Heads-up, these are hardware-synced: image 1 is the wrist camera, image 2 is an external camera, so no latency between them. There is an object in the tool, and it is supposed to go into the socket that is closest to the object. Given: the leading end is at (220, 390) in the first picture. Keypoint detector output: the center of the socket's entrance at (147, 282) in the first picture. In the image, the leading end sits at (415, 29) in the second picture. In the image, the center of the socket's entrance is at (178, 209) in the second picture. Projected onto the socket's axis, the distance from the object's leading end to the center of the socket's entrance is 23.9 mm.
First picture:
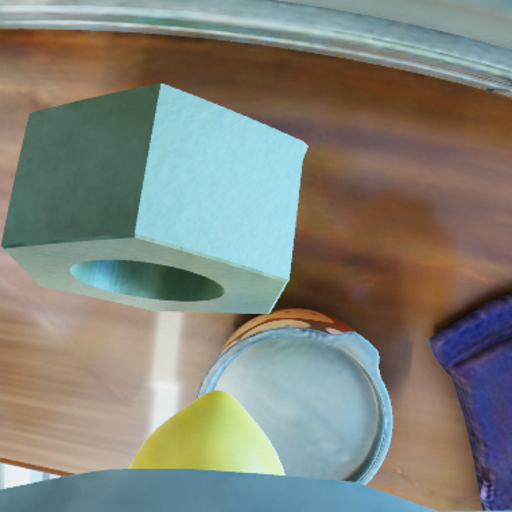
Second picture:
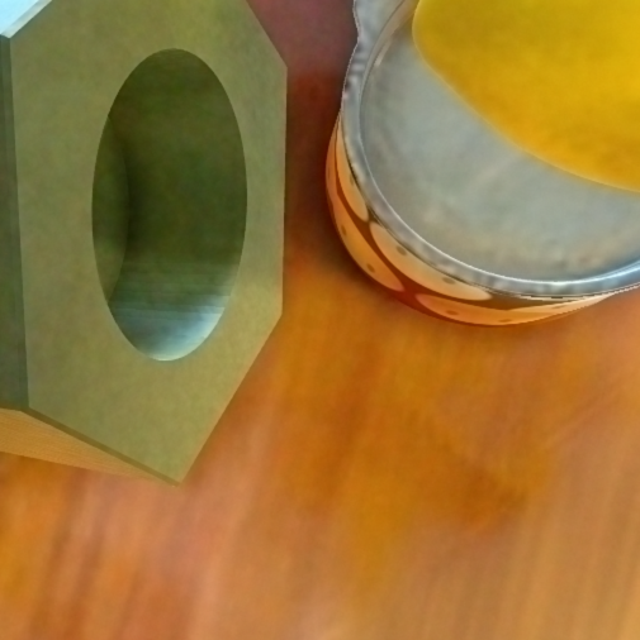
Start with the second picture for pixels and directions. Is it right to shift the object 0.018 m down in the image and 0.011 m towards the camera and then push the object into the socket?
No. Swing the object's back end 2° down in the image and 4° away from the camera, pivoting on its leading end. Then make that move, and guide it straight in.
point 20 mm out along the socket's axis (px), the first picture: (135, 362)
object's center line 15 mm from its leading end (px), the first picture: (211, 452)
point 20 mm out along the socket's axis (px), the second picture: (338, 206)
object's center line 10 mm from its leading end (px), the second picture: (515, 10)
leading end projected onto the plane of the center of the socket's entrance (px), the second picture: (217, 58)
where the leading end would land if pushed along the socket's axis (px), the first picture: (233, 293)
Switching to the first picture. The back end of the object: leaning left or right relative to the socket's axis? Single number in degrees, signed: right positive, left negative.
0
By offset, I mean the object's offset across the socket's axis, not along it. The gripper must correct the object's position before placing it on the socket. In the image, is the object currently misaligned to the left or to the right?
To the right
